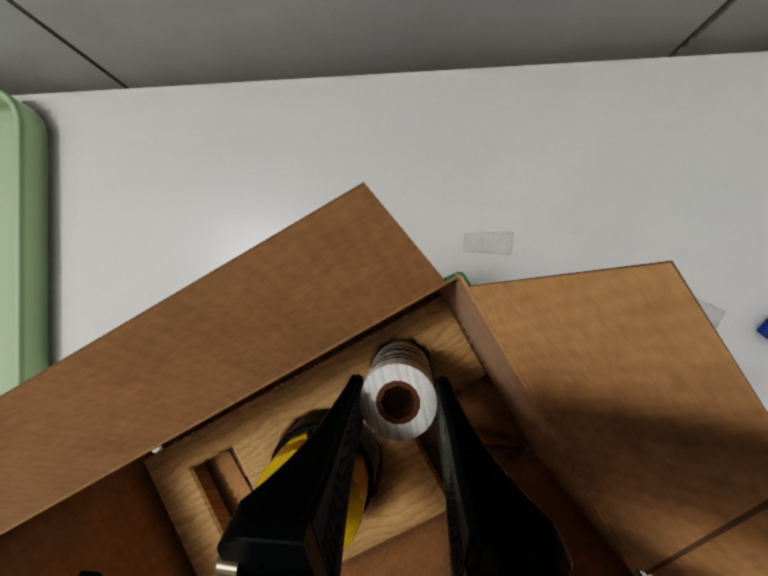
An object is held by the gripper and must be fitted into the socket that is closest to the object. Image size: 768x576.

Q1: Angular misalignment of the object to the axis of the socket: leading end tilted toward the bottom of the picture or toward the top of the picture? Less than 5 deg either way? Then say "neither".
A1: neither
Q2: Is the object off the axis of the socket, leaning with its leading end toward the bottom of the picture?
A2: no
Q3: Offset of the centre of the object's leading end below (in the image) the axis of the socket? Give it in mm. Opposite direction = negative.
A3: -0.3
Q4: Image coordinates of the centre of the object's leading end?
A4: (401, 369)
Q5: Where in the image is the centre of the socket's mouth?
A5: (401, 368)
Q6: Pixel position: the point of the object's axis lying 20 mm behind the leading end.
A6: (399, 381)
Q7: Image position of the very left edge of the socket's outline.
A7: (369, 368)
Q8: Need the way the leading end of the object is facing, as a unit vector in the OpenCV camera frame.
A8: [0.09, -0.02, 1.00]
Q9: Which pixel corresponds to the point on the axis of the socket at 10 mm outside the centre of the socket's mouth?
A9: (401, 373)
